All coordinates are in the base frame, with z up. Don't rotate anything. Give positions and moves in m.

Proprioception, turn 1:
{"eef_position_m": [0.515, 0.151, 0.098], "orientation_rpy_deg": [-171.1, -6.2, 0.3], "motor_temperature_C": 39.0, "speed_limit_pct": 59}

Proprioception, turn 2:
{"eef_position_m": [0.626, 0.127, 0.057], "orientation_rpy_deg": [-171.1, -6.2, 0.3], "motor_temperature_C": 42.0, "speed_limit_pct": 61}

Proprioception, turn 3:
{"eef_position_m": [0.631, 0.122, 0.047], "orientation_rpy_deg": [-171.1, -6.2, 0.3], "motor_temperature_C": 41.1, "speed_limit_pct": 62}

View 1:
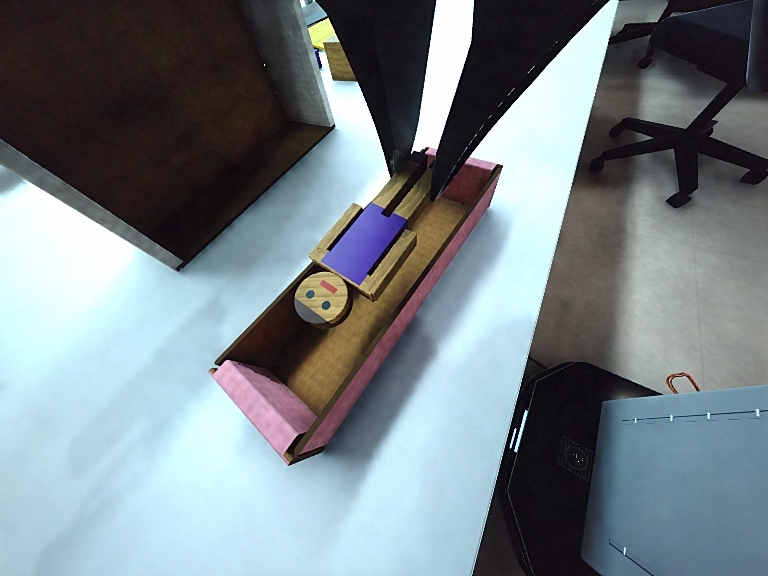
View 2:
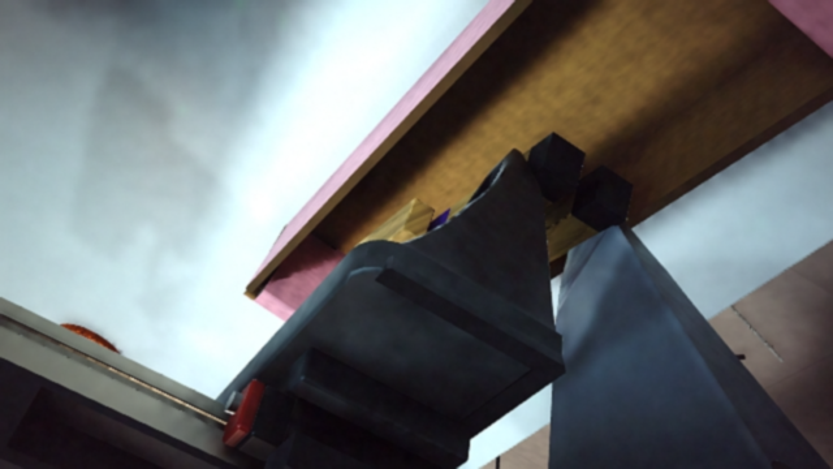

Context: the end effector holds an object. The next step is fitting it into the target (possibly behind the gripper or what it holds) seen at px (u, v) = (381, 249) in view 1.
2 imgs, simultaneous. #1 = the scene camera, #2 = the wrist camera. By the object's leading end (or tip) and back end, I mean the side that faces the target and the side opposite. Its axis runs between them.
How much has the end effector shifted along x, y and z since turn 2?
[0.005, -0.005, -0.010]
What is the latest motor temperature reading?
41.1 C
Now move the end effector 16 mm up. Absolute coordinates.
[0.631, 0.122, 0.063]
